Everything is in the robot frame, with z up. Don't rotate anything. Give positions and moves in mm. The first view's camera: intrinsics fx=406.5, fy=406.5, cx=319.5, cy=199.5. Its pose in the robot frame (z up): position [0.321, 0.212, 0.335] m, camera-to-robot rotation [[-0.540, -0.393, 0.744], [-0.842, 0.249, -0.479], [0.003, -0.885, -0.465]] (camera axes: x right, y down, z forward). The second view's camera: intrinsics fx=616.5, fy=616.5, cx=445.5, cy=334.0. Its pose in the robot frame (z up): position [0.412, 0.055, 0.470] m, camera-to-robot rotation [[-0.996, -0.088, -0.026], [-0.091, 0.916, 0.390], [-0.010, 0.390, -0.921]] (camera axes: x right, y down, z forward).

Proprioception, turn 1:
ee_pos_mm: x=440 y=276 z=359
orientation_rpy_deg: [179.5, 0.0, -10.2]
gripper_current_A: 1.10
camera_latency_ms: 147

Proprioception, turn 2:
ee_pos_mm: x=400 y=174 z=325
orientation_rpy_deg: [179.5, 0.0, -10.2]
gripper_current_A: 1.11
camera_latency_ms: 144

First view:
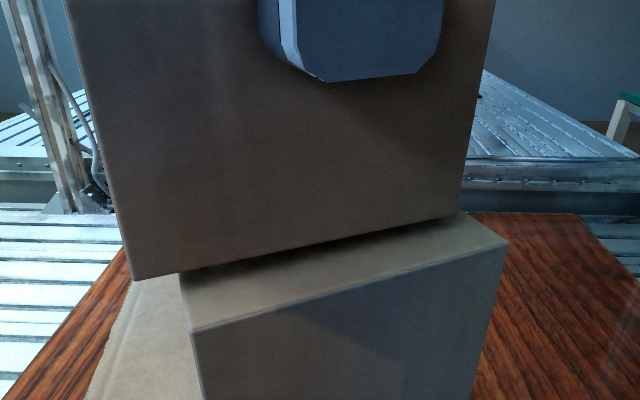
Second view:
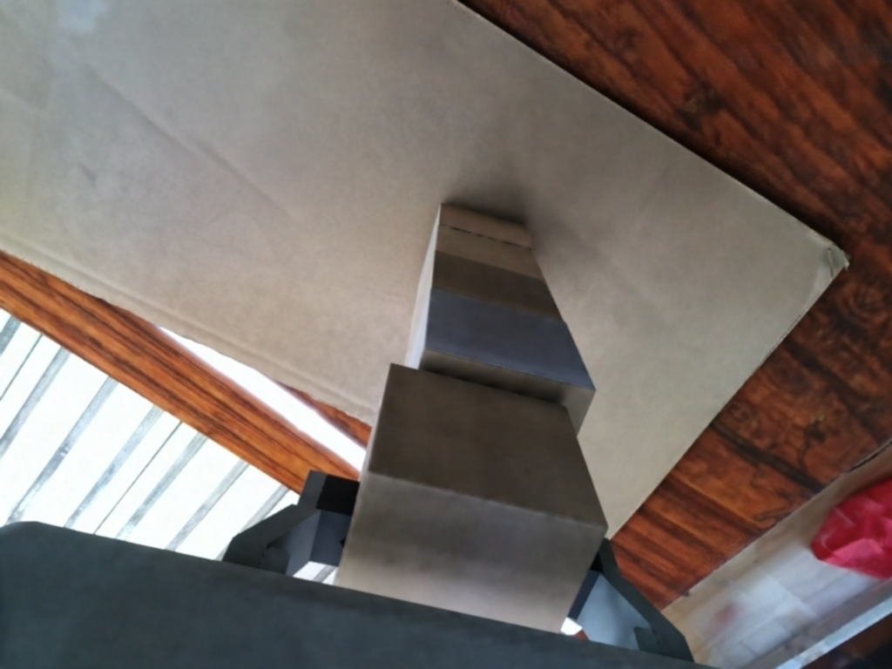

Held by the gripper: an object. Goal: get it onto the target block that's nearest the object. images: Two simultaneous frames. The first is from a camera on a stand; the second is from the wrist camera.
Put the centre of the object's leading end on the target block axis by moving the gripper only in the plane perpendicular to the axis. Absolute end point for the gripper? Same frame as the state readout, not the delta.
x=390 y=169 z=325
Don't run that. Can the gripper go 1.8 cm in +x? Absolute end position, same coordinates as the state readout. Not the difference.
x=418 y=174 z=325
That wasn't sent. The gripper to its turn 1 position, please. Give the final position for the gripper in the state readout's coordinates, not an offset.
x=440 y=276 z=359
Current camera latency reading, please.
144 ms
